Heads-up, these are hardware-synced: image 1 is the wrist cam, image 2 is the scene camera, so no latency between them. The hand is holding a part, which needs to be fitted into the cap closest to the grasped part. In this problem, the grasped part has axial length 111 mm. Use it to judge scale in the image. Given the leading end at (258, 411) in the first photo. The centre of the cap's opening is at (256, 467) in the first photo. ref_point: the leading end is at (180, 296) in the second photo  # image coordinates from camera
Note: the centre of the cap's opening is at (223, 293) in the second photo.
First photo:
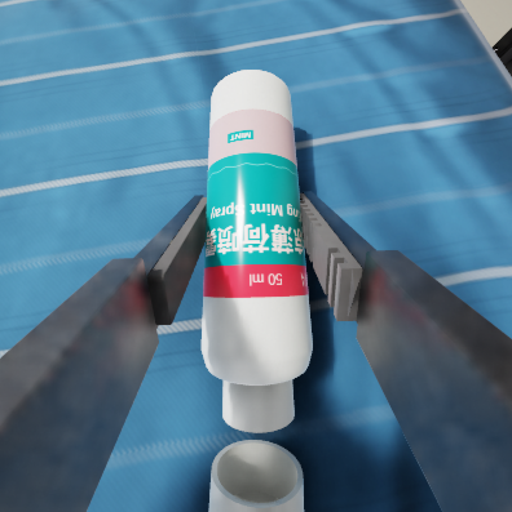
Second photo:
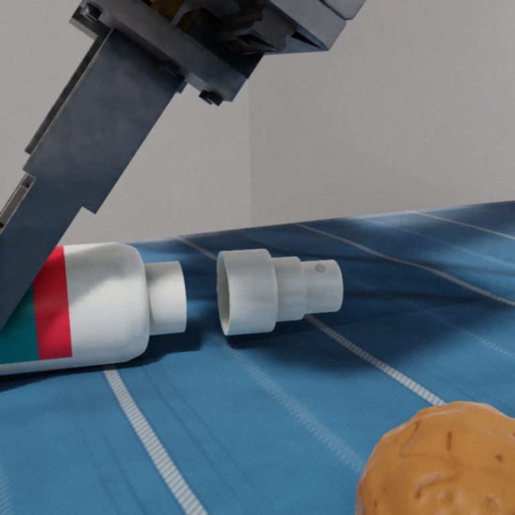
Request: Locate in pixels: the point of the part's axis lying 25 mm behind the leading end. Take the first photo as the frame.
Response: (256, 316)
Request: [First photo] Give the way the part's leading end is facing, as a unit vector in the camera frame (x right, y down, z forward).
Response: [0.02, 0.95, -0.32]
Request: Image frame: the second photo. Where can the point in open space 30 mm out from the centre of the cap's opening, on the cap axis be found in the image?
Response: (118, 300)
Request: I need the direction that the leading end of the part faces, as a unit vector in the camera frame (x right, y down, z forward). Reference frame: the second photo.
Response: [0.97, -0.07, 0.24]
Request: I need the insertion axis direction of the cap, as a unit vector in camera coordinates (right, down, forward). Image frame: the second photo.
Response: [0.98, -0.06, 0.19]
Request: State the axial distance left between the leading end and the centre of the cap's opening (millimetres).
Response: 12.4
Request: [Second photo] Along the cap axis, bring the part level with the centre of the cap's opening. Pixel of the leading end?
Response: (223, 293)
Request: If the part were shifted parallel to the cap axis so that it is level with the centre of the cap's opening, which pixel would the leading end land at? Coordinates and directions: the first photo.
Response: (257, 467)
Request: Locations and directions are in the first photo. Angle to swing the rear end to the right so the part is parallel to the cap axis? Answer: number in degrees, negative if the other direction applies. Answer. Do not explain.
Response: 3
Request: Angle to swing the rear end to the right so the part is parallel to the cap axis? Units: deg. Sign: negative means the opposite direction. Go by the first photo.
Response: 3
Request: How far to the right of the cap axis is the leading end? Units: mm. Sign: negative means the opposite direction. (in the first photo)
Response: 0.1
